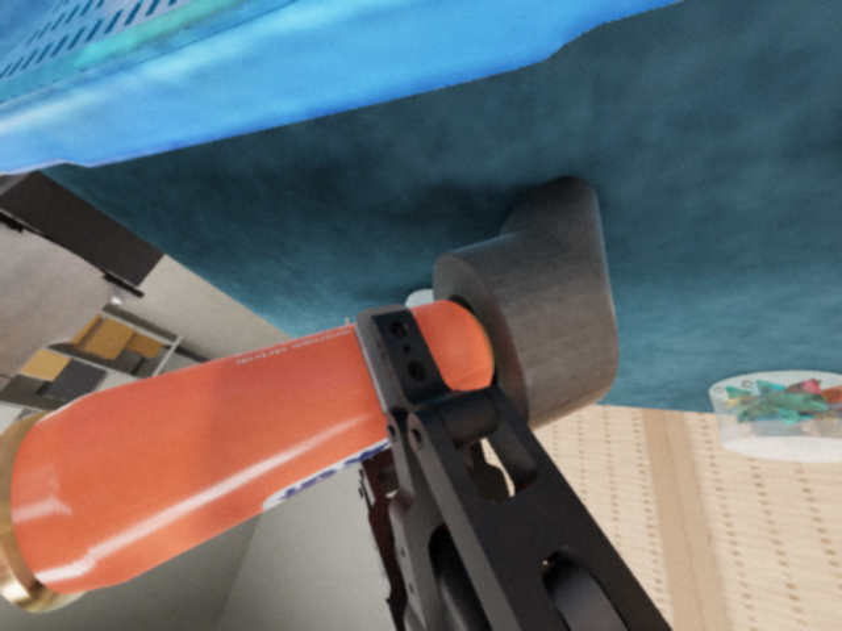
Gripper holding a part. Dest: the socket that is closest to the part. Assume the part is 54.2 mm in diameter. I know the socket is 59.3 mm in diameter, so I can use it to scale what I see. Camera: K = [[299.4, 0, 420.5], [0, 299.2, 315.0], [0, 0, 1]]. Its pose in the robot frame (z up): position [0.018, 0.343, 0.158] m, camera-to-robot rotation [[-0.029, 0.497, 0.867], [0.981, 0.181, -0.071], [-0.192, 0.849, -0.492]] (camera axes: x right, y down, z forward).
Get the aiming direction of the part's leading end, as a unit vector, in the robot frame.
[0.28, 0.74, -0.61]
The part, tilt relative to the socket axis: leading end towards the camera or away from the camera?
away
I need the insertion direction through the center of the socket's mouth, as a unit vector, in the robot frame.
[0.00, 0.84, -0.54]
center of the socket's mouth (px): (468, 345)
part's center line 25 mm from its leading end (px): (421, 363)
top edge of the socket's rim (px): (449, 296)
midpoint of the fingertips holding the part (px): (370, 357)
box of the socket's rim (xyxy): [446, 294, 497, 396]
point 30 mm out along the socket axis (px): (418, 363)
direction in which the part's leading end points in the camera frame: [0.84, -0.24, 0.49]
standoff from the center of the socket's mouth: 7.1 mm
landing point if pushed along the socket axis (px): (474, 343)
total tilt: 17 deg
